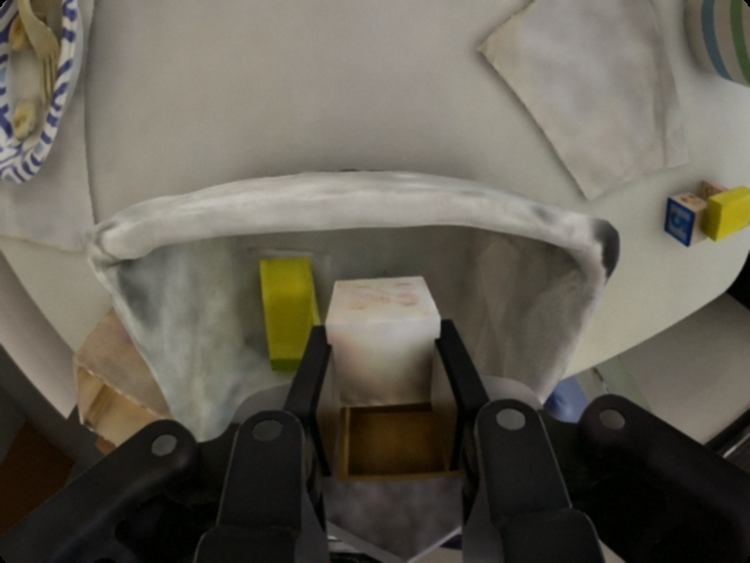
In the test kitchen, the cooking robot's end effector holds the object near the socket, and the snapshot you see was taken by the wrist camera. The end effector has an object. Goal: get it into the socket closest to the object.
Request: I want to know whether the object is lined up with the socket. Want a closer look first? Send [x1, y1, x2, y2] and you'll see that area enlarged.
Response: [240, 210, 550, 520]
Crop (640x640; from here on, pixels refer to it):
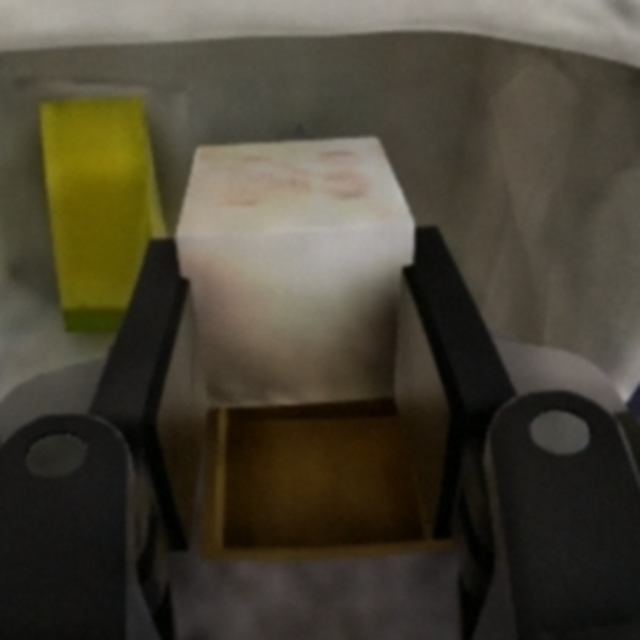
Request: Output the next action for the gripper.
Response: Swing the object's rear end 4° to the right and 11° nearer to the camera, pivoting on its leading end. Move the object 5.6 mm to the right and 11.9 mm nearer to the camera. Then push it straight in.
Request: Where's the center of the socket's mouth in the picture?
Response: (326, 449)
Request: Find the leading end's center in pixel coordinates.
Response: (298, 343)
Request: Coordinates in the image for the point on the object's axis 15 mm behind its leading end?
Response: (295, 262)
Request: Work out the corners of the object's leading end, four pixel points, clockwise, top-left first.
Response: (213, 296), (375, 287), (404, 398), (201, 410)
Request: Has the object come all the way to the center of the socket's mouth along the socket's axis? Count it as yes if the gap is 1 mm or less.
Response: No
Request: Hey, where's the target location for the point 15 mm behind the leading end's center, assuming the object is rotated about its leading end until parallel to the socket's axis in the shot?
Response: (301, 274)
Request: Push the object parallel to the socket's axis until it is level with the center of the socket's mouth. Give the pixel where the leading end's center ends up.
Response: (296, 388)
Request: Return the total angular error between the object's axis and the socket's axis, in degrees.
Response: 11
